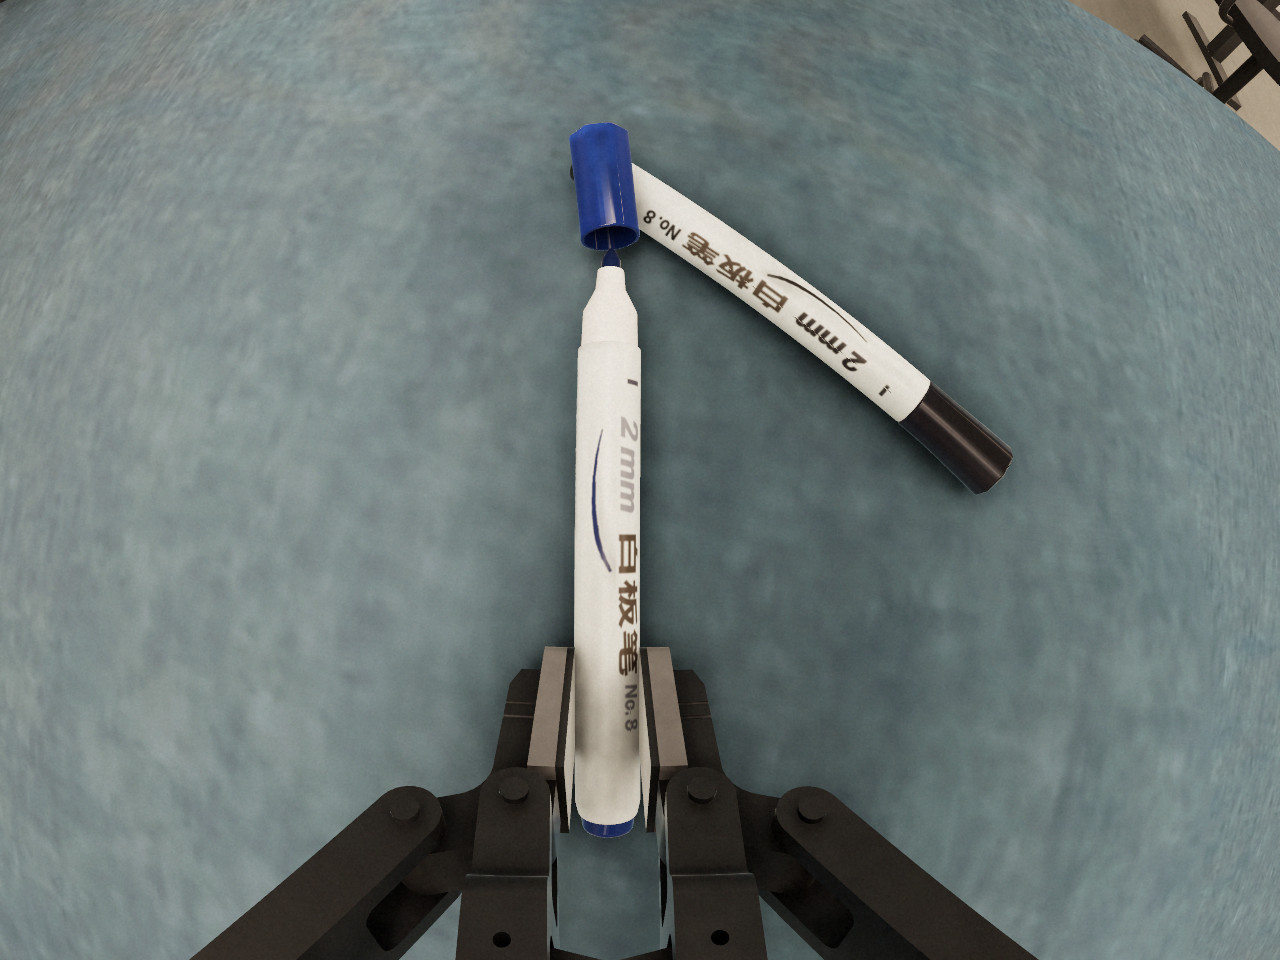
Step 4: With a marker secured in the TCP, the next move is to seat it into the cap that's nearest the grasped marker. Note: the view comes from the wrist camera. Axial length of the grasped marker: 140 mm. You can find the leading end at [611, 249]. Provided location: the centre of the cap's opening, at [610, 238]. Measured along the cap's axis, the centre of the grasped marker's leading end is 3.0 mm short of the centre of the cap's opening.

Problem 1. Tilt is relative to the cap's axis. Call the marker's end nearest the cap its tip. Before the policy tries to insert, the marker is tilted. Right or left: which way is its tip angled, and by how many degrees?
Right, 6.9 degrees
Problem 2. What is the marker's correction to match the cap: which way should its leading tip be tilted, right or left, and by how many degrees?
Left, 6.9 degrees
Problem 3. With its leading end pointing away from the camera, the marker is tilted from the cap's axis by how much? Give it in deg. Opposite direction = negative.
+1.3
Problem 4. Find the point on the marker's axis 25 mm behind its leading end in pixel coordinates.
[609, 345]
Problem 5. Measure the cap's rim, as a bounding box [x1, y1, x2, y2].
[583, 226, 636, 249]
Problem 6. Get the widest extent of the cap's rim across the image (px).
53
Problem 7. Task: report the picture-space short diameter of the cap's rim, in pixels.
23
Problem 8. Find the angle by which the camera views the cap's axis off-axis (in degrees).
64.0
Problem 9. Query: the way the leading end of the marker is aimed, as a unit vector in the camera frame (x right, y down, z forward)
[0.00, -1.00, 0.08]
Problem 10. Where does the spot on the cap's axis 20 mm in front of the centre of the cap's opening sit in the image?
[619, 313]
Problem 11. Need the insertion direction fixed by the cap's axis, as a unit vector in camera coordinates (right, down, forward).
[-0.11, -0.99, 0.06]
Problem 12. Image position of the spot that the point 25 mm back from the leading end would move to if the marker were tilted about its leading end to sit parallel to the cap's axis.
[622, 345]
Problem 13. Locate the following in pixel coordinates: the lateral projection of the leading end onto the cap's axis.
[611, 249]
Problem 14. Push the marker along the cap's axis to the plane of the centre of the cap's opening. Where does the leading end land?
[610, 238]
